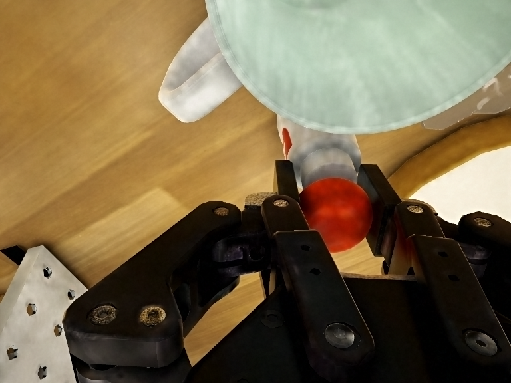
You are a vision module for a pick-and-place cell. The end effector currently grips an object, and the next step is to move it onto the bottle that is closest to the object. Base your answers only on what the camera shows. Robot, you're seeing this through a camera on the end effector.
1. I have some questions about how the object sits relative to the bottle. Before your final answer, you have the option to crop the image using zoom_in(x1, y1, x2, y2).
zoom_in(270, 150, 390, 270)
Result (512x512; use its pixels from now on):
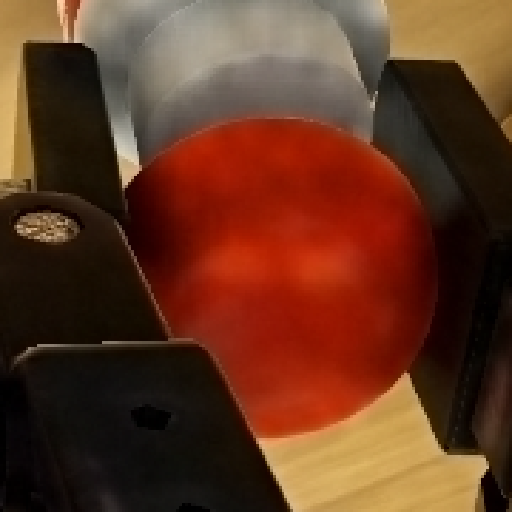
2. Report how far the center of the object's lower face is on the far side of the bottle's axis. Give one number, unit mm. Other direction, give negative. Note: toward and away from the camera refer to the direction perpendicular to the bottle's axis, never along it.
2.9
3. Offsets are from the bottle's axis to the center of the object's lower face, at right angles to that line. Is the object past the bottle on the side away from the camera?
Yes
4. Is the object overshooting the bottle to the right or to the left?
left
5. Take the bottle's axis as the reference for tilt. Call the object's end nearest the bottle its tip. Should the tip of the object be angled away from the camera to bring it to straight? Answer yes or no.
no
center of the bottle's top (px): (257,147)
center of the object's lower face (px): (259,264)
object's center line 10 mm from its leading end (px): (278,323)
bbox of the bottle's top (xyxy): [139, 54, 376, 232]
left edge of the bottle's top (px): (141,178)
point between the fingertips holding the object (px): (227,137)
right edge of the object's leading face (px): (424,219)
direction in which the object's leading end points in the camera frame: [0.01, -0.45, 0.89]
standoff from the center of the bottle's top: 11.8 mm
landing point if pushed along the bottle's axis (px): (236,176)
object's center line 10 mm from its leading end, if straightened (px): (281,347)
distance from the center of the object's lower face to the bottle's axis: 3.9 mm
